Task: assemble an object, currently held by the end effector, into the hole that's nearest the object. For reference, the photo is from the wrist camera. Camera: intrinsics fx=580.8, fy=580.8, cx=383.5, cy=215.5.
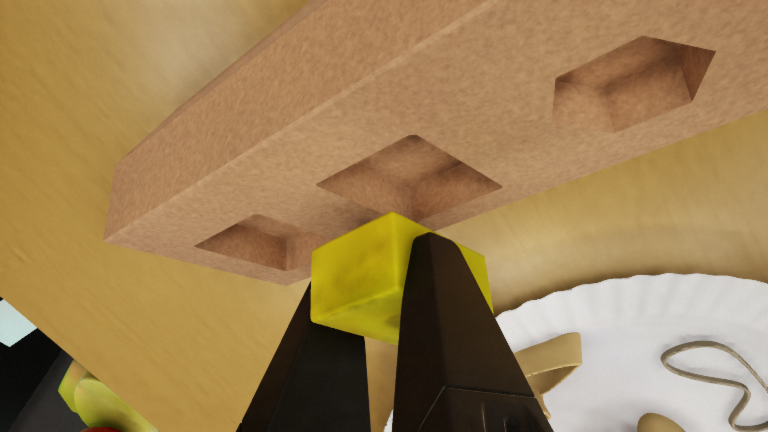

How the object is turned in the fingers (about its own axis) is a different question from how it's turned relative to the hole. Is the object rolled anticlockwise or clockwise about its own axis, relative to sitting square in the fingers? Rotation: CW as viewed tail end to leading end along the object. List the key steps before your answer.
Across its leading end, its midline runs from (359, 267) to (443, 233)
Square in the fingers, that would run from (357, 267) to (445, 234)
So it's rolled about 3° anticlockwise
Answer: anticlockwise

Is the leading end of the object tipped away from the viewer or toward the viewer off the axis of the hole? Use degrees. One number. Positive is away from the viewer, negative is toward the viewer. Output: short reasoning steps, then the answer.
If it were straight, the object would be seen about 69° from end-on
It's seen about 65° from end-on
Its tail end leans 69 - 65 = 4° toward the viewer, so its leading end points away from the viewer
Answer: +4

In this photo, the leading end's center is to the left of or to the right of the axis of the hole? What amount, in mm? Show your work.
Leading end at (399, 251), hole at (411, 185)
Gap along the axis ≈ 11.8 mm
Pushed straight in, it lands at (396, 206)
Its miss has a component of 16.5 px to the left
Scale that way ≈ 4.28 px/mm
Offset = 16.5 / 4.28 = 3.9 mm
Answer: 3.9 mm left

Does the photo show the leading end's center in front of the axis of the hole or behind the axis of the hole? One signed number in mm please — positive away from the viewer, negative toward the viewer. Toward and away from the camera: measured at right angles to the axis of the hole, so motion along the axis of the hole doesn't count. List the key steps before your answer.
Leading end at (399, 251), hole at (411, 185)
Gap along the axis ≈ 11.8 mm
Pushed straight in, it lands at (396, 206)
Its miss has a component of 19.1 px away from the viewer
Scale that way ≈ 1.87 px/mm
Offset = 19.1 / 1.87 = 10.2 mm
Answer: +10.2

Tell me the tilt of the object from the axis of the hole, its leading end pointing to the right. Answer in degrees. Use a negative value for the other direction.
+3

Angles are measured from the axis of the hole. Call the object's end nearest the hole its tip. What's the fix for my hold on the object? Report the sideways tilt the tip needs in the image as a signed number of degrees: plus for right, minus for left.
-3°

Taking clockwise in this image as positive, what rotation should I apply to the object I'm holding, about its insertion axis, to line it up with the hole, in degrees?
+3°

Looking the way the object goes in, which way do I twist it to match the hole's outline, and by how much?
Clockwise, 3°
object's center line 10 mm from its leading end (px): (399, 291)
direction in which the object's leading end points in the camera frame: [0.01, -0.88, 0.48]
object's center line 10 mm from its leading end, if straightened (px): (401, 292)
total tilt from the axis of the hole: 5 degrees
